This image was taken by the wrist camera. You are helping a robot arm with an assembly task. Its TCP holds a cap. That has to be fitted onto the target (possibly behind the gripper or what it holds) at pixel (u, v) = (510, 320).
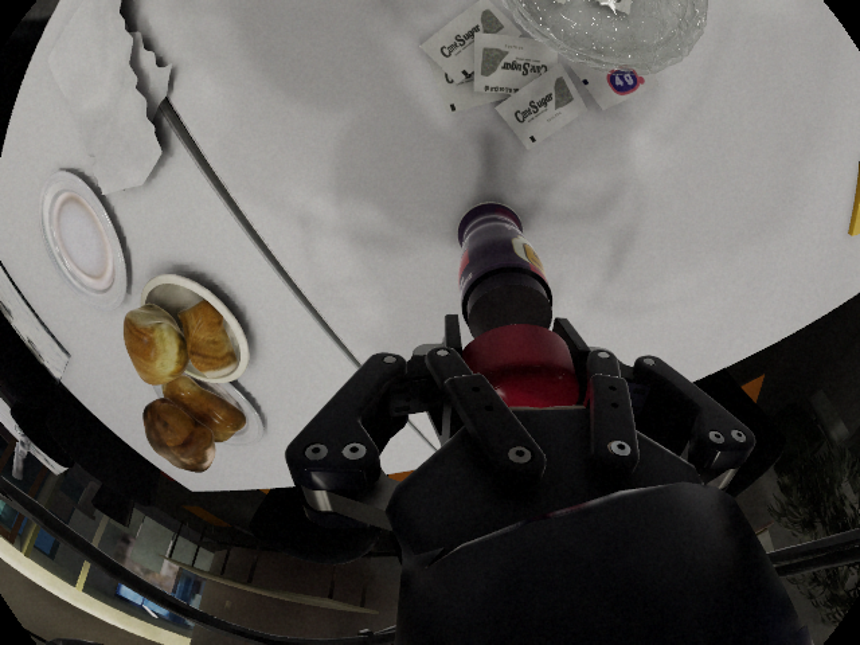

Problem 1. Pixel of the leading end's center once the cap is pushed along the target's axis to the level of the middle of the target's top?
(506, 327)
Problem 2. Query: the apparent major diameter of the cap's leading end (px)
115 px
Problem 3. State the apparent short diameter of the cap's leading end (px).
77 px
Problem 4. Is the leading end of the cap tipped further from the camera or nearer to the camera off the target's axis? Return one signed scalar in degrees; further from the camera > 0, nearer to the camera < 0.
-3
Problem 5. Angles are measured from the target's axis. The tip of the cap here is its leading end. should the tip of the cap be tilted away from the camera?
yes
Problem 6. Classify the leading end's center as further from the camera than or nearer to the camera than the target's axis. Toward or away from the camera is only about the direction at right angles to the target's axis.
Further
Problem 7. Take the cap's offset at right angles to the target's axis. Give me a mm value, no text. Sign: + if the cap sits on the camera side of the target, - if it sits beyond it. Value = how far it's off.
-3.3
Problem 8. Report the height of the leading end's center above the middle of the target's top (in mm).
28.0 mm
